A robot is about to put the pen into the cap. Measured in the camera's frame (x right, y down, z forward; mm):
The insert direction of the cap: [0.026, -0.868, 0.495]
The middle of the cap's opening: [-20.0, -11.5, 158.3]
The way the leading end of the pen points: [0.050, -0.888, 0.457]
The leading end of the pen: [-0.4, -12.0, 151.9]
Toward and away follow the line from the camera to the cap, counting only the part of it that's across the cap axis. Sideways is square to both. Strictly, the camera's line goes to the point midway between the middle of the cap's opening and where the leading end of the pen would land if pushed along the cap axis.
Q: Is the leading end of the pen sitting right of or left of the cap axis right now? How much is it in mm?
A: 19.1 mm right

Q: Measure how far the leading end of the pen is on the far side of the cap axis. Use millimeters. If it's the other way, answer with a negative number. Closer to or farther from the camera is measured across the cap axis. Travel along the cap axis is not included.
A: -7.6

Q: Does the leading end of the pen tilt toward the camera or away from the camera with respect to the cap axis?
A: Toward

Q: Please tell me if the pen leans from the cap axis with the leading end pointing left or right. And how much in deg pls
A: 1.1° right
